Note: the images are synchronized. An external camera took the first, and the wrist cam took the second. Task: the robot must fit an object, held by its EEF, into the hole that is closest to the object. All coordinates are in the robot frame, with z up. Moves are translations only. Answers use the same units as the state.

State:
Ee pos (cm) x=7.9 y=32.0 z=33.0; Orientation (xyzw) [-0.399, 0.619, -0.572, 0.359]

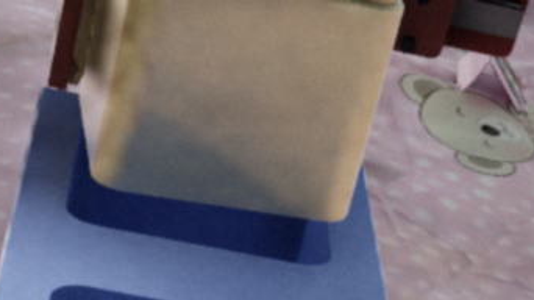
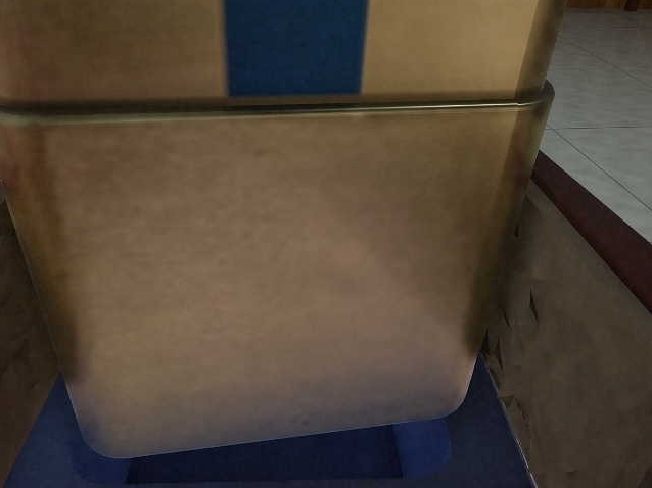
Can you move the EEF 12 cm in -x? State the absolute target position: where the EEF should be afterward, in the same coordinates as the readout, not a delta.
x=-4.1 y=32.0 z=33.0
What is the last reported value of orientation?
[-0.399, 0.619, -0.572, 0.359]
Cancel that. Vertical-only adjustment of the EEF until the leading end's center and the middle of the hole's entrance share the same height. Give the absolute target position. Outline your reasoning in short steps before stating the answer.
Now at x=7.9 y=32.0 z=33.0
Move by x=0.0 y=0.0 z=-0.7
x: 7.9 + 0.0 = 7.9
y: 32.0 + 0.0 = 32.0
z: 33.0 - 0.7 = 32.3
=> x=7.9 y=32.0 z=32.3
